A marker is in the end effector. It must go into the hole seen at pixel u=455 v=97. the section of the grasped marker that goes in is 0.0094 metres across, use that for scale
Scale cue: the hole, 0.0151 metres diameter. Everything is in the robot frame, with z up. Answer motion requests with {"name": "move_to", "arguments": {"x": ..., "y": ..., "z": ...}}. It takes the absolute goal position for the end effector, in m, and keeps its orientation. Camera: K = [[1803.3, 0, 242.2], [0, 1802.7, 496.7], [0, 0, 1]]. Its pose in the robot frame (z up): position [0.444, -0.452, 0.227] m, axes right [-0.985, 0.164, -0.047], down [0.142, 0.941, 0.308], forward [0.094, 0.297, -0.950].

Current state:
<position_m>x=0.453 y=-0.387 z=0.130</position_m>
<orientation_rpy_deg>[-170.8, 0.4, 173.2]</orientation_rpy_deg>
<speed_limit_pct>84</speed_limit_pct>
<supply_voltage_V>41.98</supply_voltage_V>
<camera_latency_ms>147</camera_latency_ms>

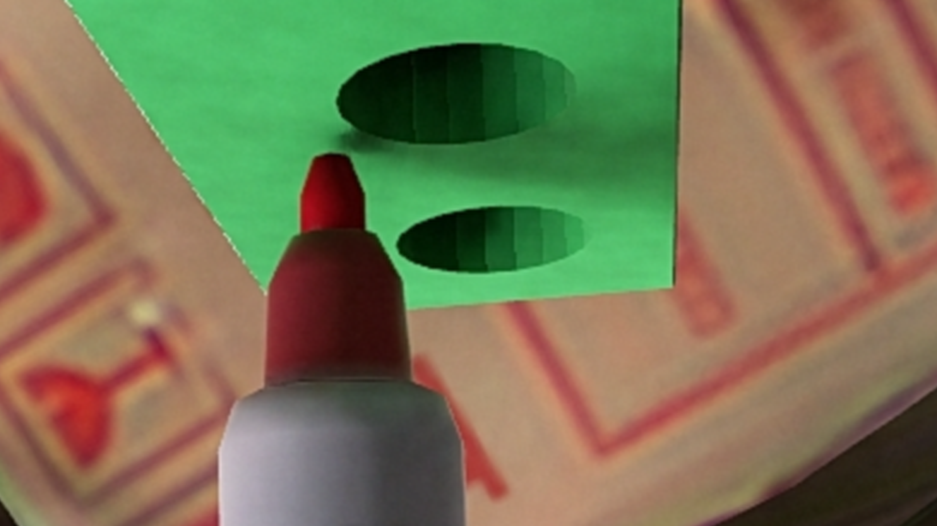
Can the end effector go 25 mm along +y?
{"name": "move_to", "arguments": {"x": 0.453, "y": -0.362, "z": 0.130}}
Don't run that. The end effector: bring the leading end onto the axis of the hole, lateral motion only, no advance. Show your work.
Now at x=0.453 y=-0.387 z=0.130
Move by x=-0.008 y=-0.002 z=0.005
x: 0.453 - 0.008 = 0.445
y: -0.387 - 0.002 = -0.389
z: 0.130 + 0.005 = 0.135
Answer: {"name": "move_to", "arguments": {"x": 0.445, "y": -0.389, "z": 0.135}}
